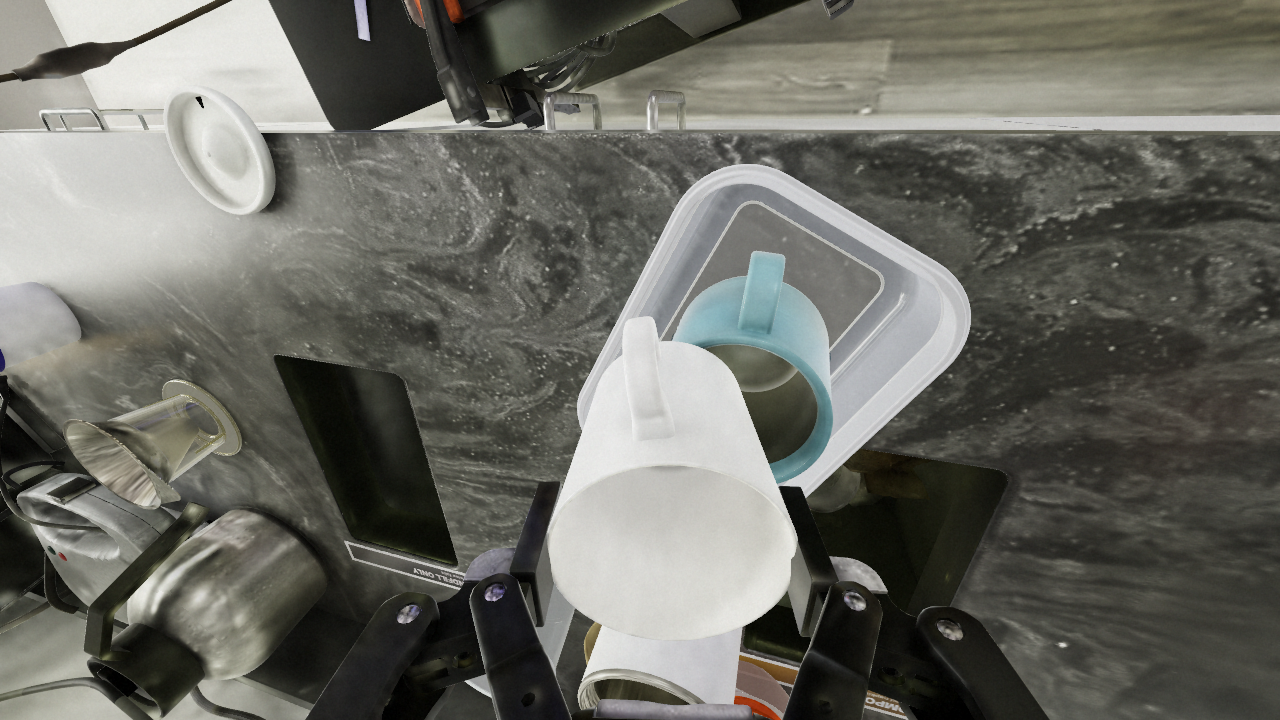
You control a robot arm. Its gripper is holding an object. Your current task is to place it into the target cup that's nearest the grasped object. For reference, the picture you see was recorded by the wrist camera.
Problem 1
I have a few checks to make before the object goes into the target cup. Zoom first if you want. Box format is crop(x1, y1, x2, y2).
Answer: crop(460, 210, 970, 720)
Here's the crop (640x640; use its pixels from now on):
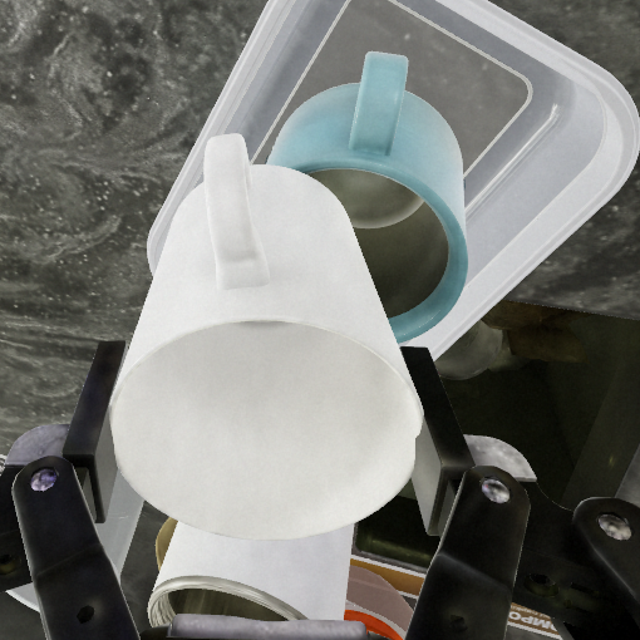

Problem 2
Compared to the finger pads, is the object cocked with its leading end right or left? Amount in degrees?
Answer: 0°

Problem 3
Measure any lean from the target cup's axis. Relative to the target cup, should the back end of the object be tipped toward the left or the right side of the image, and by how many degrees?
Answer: Toward the left side, 13 degrees

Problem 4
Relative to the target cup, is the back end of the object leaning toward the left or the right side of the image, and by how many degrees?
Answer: Toward the right side, 13 degrees

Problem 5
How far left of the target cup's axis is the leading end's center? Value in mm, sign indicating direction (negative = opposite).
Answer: 30.2

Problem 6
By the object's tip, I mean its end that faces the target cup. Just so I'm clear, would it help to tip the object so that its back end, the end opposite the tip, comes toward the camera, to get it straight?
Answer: No

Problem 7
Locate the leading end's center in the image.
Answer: (260, 247)

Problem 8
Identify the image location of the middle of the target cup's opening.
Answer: (345, 262)

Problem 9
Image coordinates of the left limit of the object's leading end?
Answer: (169, 230)

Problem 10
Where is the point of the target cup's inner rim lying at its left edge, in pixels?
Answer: (246, 230)

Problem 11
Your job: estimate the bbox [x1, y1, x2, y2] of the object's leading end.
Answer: [168, 164, 353, 320]

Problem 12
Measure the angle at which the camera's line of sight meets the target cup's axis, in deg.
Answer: 35

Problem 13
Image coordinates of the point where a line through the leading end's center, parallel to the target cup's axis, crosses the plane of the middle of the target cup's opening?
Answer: (265, 234)

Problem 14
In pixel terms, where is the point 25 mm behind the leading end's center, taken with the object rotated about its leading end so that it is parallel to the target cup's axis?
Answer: (242, 290)

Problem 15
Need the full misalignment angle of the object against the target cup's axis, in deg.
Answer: 14
